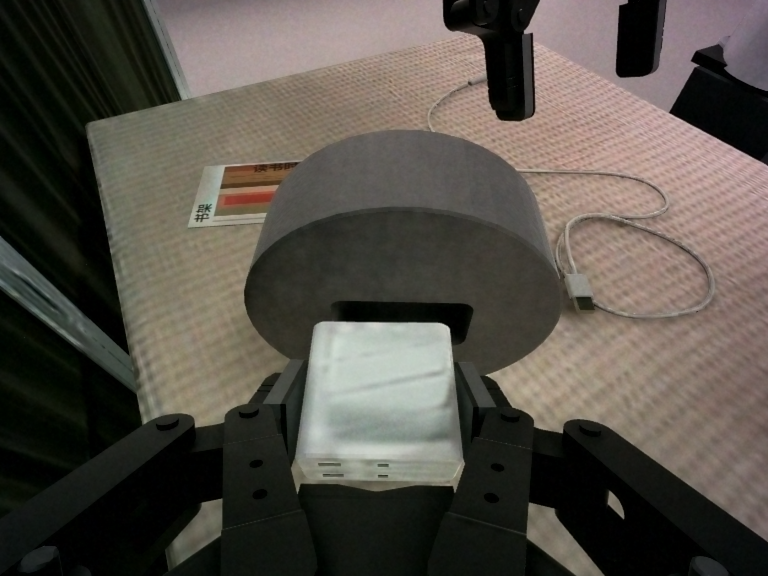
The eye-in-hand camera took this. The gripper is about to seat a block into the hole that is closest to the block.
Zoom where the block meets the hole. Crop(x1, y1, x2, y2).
crop(210, 260, 520, 570)
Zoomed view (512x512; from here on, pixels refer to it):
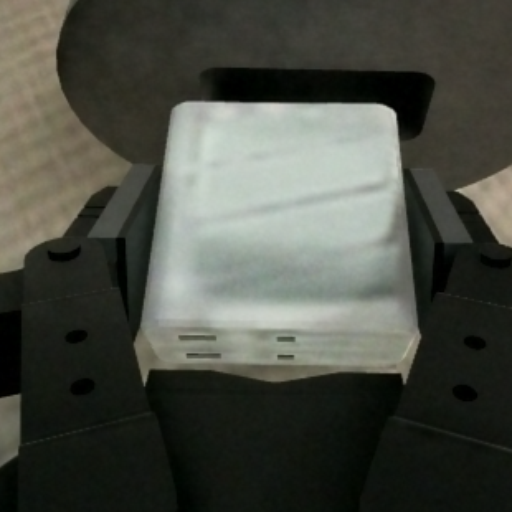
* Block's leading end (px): (283, 131)
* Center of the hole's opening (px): (315, 106)
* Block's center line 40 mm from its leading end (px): (280, 298)
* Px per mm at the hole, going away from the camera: 2.1
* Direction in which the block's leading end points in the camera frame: [0.01, -0.78, 0.63]
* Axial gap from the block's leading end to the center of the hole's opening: 9.3 mm
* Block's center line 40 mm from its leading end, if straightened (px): (276, 299)
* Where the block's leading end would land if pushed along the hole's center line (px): (285, 99)

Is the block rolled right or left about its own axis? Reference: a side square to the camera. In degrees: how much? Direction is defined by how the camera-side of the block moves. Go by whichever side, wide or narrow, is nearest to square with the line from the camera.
Left, 0.7°

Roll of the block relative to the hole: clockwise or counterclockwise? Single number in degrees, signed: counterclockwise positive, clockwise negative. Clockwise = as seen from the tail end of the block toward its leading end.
-0.7

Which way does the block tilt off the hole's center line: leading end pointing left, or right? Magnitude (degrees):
Left, 1.3°

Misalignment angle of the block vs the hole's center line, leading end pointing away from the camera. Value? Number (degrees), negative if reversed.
1.4

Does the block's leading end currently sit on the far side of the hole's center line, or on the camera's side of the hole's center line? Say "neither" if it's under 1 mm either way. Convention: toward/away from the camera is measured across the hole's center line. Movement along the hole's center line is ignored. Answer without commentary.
Camera's side

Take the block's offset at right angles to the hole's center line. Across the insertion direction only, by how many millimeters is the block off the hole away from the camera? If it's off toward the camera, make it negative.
-3.1 mm
